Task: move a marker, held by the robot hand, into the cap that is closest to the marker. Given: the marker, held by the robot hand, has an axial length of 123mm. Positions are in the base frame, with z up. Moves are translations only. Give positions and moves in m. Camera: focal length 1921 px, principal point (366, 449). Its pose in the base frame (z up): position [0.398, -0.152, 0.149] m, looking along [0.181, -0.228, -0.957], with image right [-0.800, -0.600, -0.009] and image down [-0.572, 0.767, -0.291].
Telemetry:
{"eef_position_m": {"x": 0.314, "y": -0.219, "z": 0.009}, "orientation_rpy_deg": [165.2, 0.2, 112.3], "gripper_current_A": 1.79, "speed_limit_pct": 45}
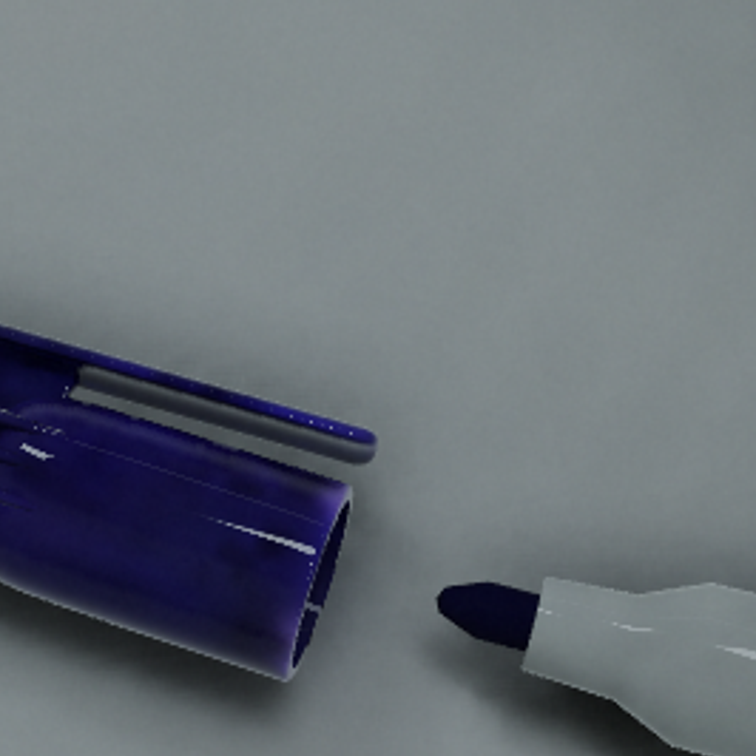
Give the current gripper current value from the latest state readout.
1.79 A

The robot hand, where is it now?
{"x": 0.314, "y": -0.219, "z": 0.009}
